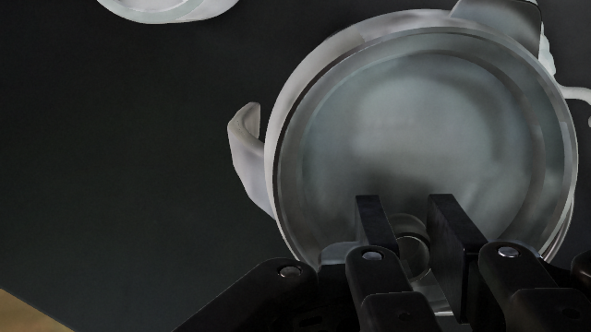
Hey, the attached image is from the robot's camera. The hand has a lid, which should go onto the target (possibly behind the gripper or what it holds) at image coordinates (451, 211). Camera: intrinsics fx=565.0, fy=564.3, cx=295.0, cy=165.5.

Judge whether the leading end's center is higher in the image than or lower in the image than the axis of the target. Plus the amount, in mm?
19.9 mm higher
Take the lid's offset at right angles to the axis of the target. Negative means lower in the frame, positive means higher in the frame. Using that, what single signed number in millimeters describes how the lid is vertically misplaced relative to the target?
+19.9 mm
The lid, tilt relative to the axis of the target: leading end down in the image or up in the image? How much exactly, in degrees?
0°
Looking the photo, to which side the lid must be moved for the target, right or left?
Right
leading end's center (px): [410, 159]
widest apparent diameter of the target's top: 252 px
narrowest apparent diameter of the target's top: 221 px
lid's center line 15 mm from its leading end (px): [420, 174]
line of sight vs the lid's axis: 21°
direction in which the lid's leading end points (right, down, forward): [-0.01, -0.31, 0.95]
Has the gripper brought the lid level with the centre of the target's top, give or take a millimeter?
no
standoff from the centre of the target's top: 4.4 mm
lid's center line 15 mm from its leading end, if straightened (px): [419, 174]
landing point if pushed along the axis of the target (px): [407, 155]
